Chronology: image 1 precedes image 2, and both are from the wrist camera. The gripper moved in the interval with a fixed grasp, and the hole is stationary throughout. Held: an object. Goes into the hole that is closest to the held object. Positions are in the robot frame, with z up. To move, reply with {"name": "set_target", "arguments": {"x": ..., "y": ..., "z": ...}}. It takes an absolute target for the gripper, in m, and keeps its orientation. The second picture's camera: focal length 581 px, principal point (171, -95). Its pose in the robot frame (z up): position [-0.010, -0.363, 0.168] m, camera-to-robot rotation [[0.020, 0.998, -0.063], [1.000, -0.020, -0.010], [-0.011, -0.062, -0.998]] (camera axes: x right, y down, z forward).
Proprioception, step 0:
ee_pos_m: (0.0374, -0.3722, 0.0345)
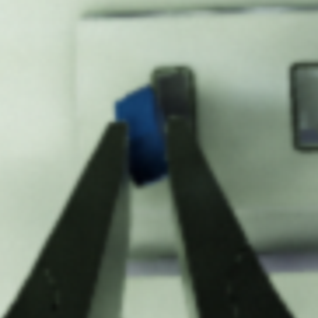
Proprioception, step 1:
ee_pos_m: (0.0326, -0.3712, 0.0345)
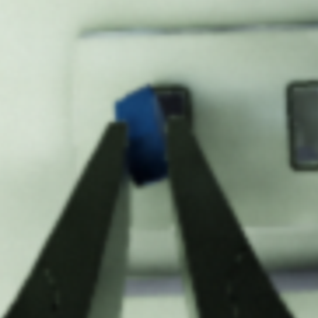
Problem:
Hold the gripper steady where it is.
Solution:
{"name": "set_target", "arguments": {"x": 0.0326, "y": -0.3712, "z": 0.0345}}
